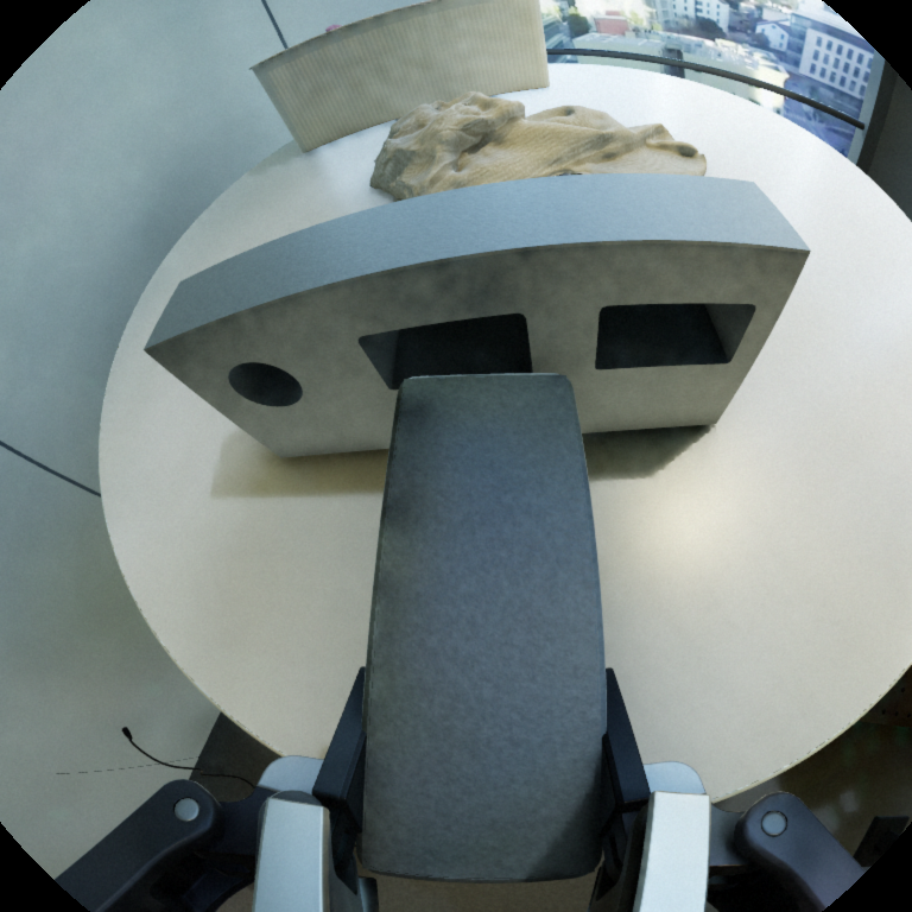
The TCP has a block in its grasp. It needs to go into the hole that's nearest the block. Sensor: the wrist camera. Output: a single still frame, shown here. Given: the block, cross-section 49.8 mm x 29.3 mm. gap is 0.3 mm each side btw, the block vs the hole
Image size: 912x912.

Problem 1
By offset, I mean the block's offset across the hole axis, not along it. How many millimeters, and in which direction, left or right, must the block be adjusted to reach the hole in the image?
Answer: 12.1 mm, left
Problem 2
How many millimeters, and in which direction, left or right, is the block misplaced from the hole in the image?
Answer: 12.1 mm, right
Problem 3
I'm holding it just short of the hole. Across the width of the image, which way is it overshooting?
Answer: To the right.
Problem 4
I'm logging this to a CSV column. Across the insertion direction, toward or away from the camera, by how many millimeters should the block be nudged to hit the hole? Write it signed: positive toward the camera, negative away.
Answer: 7.7
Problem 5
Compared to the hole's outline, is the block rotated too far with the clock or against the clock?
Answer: with
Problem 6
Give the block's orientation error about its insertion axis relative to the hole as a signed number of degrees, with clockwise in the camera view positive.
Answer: 9°
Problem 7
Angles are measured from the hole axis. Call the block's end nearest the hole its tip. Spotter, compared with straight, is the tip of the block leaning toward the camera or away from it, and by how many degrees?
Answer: Away from the camera, 7°
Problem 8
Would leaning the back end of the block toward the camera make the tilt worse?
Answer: Yes
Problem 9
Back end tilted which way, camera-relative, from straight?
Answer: Toward the camera.
